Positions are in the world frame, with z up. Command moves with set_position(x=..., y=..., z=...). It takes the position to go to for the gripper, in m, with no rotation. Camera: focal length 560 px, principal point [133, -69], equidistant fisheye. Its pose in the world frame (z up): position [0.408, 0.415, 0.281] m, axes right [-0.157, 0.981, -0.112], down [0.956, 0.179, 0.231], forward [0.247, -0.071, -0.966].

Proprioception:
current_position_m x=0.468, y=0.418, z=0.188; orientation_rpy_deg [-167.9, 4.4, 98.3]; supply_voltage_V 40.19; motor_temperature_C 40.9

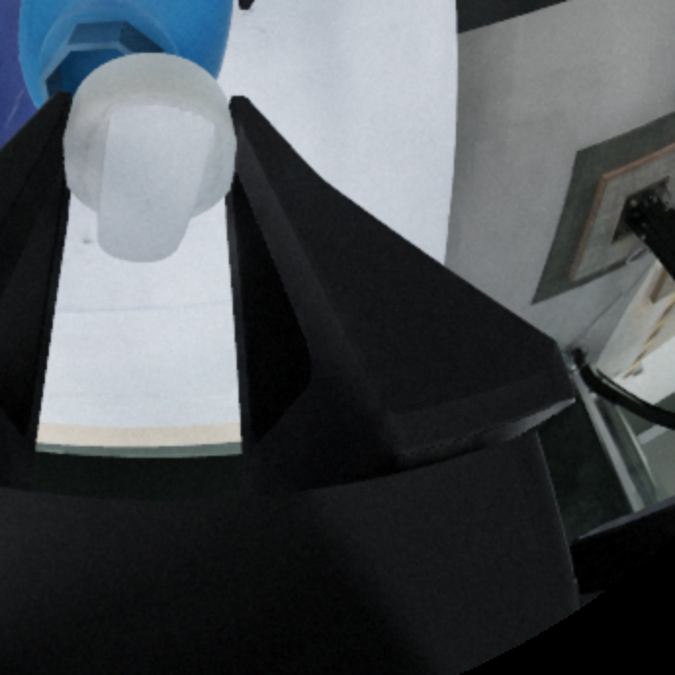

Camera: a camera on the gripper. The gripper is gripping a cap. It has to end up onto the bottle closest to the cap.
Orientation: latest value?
[-167.9, 4.4, 98.3]
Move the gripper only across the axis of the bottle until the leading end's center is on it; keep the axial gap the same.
set_position(x=0.467, y=0.408, z=0.188)
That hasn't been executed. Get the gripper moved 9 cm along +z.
set_position(x=0.468, y=0.418, z=0.278)
